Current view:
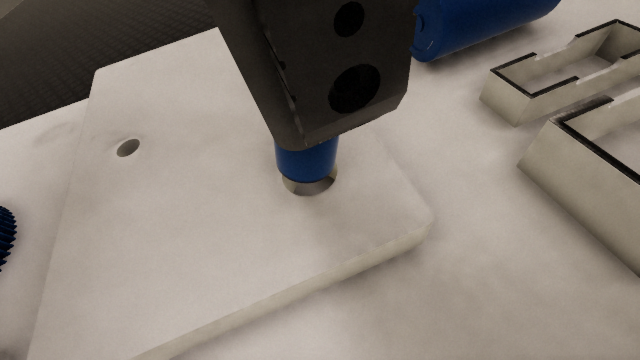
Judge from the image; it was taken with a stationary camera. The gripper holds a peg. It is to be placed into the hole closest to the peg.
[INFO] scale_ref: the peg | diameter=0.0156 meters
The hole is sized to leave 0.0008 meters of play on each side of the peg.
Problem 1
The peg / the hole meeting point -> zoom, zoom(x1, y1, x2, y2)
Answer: zoom(230, 130, 380, 280)
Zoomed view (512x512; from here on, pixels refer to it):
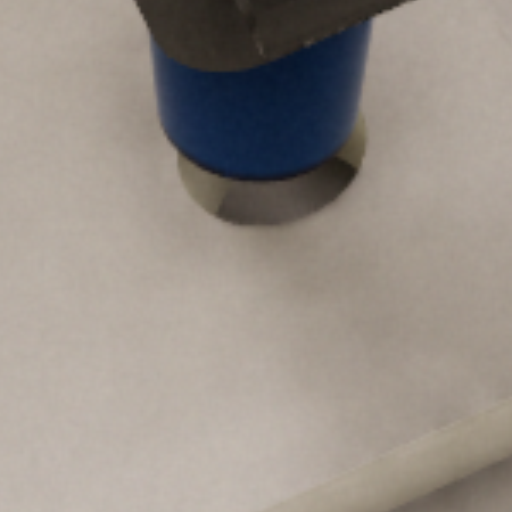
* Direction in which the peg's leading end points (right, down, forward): [-0.06, 0.59, 0.80]
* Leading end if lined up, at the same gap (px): [244, 62]
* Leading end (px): [258, 104]
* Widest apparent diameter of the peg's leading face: 201 px
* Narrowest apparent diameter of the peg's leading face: 153 px
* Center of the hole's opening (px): [270, 143]
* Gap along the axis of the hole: 0.0111 m
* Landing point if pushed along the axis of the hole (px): [284, 183]

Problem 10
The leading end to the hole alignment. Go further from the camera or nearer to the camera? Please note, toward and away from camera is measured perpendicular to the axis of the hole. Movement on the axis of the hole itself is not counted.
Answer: Further

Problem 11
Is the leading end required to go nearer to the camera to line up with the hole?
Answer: No
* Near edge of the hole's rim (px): [295, 219]

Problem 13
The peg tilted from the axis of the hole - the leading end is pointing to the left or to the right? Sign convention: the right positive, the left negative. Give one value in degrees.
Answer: -13

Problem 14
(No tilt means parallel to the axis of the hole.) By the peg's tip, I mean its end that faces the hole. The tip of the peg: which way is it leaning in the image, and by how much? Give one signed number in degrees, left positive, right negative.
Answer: 13°
